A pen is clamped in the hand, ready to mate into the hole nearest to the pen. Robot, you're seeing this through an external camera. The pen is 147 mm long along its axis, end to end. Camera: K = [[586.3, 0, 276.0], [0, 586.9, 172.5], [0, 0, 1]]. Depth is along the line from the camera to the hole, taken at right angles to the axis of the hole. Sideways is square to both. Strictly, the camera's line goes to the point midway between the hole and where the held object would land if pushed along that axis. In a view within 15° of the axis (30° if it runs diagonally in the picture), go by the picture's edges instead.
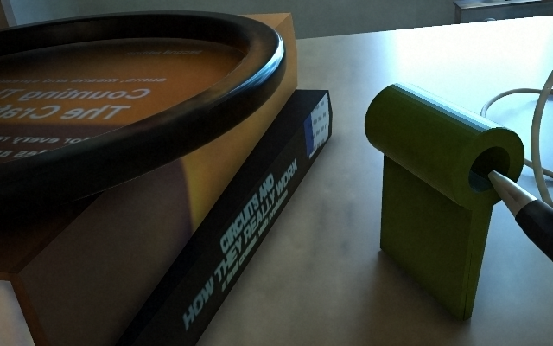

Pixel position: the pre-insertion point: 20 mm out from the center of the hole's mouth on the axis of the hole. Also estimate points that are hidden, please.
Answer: (539, 198)
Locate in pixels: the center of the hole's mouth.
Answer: (489, 170)
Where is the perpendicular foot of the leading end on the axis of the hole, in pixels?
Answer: (493, 172)
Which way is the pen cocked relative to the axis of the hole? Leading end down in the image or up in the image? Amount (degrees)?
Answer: Up, 15 degrees
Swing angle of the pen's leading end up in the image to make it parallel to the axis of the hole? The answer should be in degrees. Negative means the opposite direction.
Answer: -15
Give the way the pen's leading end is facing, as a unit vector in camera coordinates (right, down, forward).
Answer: [-0.42, -0.66, 0.62]
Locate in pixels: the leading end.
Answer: (491, 173)
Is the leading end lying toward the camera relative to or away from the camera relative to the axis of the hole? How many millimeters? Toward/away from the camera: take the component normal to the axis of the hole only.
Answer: Toward, 0.5 mm
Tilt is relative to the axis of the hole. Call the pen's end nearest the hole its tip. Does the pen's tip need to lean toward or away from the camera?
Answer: It needs to lean away from the camera.
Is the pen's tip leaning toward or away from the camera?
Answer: It's leaning toward the camera.
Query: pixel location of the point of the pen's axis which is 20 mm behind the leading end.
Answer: (537, 220)
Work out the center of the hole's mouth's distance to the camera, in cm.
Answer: 19.1 cm
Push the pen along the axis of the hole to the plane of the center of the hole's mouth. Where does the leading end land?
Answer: (487, 171)
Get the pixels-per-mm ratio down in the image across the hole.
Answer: 3.3
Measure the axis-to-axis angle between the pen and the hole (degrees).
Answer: 20 degrees
